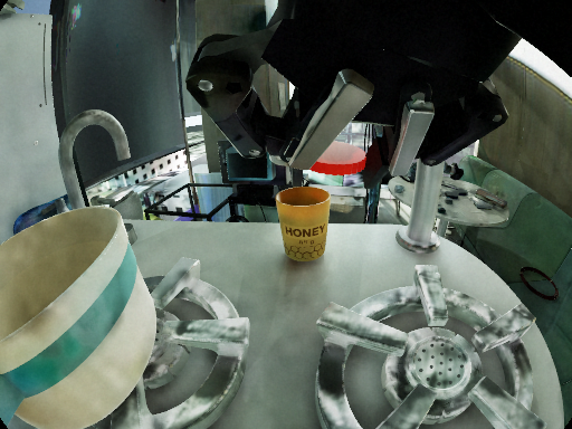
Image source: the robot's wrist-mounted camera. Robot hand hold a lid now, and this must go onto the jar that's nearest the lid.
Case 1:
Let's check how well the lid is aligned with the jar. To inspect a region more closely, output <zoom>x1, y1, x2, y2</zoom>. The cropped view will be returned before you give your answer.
<zoom>190, 80, 390, 280</zoom>
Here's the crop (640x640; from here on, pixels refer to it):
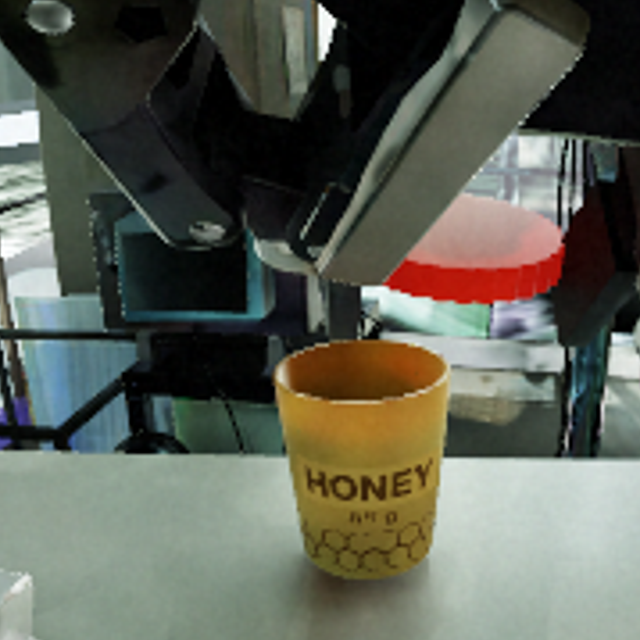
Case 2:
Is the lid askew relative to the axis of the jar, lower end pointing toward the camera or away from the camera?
Away
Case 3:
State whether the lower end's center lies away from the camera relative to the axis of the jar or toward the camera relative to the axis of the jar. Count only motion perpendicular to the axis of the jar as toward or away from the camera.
Toward
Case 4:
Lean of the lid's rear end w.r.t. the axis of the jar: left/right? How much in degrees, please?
Right, 4°
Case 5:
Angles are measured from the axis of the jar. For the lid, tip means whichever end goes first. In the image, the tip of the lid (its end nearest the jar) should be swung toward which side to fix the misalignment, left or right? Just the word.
right
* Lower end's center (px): (453,257)
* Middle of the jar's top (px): (361,367)
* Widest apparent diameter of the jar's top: 180 px
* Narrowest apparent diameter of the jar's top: 64 px
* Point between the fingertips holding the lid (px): (452,307)
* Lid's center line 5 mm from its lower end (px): (455,236)
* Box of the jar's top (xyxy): [271, 338, 451, 403]
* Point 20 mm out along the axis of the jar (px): (359,290)
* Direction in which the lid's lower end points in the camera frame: [0.01, 0.81, 0.58]
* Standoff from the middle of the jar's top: 30 mm
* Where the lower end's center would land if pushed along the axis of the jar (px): (452,378)
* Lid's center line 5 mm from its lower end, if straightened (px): (453,235)
